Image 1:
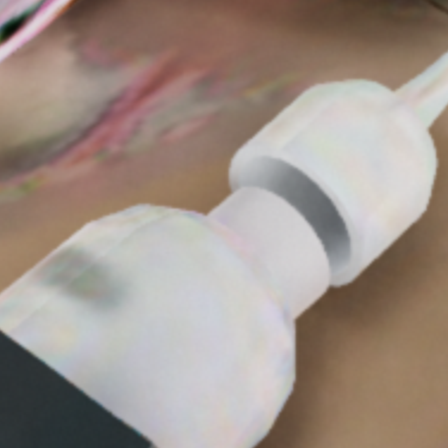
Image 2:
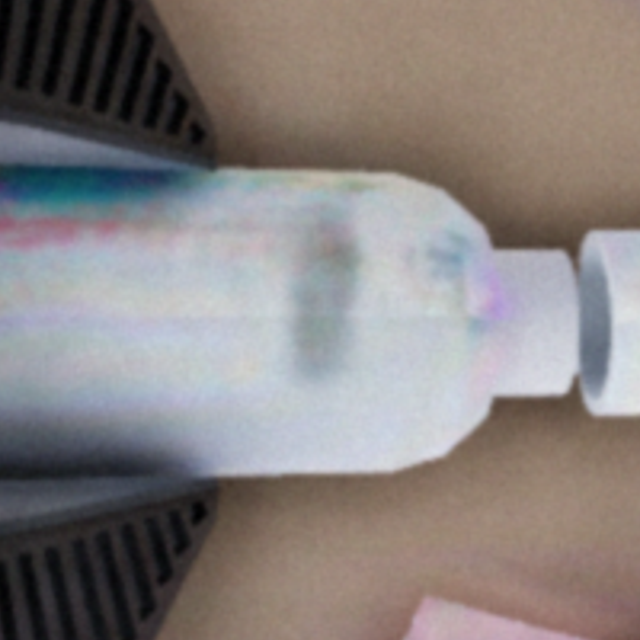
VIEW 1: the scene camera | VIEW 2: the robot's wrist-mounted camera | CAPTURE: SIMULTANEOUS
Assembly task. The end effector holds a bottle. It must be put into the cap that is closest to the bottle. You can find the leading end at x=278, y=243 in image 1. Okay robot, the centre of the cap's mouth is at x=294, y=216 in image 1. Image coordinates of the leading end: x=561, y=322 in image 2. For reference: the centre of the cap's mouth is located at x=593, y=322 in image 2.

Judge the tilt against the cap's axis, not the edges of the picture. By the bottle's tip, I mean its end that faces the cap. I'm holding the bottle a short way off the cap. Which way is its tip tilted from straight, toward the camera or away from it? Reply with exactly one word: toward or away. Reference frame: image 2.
away
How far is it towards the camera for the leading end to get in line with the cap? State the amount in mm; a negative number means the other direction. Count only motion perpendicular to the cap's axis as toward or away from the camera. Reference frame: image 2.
+1.6
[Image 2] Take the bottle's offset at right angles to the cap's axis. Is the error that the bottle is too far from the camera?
Yes
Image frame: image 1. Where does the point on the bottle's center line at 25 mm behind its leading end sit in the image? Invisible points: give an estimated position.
x=126, y=372
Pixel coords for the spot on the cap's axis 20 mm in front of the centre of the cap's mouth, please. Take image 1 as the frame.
x=177, y=323
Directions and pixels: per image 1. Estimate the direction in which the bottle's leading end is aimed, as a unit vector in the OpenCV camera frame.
[0.72, -0.61, 0.33]
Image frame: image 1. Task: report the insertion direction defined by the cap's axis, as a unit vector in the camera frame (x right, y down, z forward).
[0.70, -0.64, 0.31]
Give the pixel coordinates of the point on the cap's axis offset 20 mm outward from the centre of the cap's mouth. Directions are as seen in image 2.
x=404, y=325
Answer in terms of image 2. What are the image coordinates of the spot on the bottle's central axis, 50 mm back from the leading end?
x=63, y=322
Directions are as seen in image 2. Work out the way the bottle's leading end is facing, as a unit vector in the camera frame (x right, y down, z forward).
[0.93, -0.02, 0.37]
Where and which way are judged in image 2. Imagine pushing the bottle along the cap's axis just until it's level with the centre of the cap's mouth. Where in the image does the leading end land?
x=589, y=322
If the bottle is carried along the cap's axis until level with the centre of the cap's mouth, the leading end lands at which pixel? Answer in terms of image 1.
x=296, y=227
